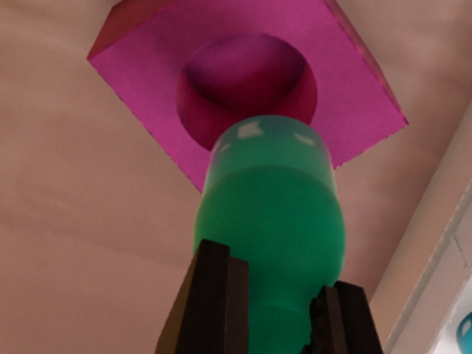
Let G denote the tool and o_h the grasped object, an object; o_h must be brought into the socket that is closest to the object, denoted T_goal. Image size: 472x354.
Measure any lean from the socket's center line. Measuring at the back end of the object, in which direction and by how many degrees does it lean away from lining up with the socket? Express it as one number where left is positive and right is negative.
+4°
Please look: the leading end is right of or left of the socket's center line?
right
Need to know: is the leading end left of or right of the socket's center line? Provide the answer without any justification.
right
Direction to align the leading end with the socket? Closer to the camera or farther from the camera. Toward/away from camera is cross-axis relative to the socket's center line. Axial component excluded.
closer
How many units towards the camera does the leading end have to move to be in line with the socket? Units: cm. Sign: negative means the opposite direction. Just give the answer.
+0.41
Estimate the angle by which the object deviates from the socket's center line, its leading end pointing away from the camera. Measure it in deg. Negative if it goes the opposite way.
-5
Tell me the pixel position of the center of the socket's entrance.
x=246, y=98
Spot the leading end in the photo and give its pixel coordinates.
x=270, y=164
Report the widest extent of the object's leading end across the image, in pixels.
121
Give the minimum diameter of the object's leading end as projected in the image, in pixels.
99
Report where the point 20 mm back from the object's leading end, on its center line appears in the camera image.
x=269, y=235
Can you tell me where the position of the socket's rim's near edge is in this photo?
x=241, y=31
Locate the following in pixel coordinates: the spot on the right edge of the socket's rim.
x=317, y=92
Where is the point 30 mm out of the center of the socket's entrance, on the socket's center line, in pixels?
x=250, y=170
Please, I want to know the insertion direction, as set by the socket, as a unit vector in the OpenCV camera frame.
[-0.07, -0.36, 0.93]
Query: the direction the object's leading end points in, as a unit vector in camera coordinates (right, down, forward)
[0.00, -0.44, 0.90]
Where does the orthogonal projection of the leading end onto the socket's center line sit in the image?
x=249, y=147
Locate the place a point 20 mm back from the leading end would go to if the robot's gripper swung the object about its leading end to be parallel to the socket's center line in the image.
x=277, y=226
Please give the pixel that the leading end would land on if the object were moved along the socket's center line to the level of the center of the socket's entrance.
x=265, y=113
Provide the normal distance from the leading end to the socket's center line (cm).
0.56
